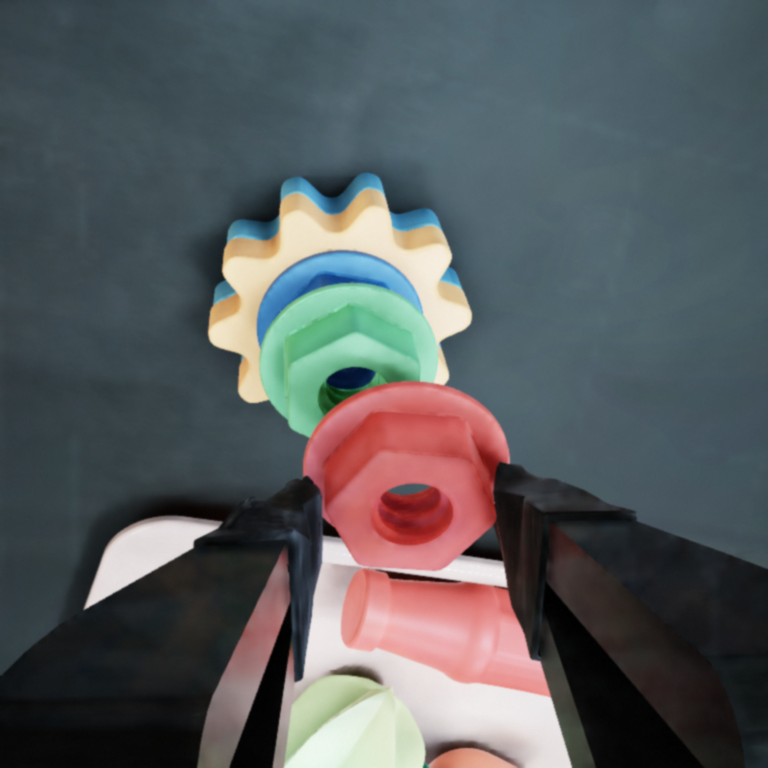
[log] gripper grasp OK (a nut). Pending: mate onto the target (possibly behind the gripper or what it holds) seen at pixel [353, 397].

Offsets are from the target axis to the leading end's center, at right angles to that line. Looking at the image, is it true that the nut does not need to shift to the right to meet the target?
Yes

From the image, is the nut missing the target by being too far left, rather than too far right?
No

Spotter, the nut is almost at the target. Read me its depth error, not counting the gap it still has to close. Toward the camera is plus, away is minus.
-2.9 mm

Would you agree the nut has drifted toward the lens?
No

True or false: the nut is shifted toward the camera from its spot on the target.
False

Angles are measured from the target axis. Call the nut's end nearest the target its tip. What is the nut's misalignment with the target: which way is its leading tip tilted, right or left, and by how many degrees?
Right, 3 degrees

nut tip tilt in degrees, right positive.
3
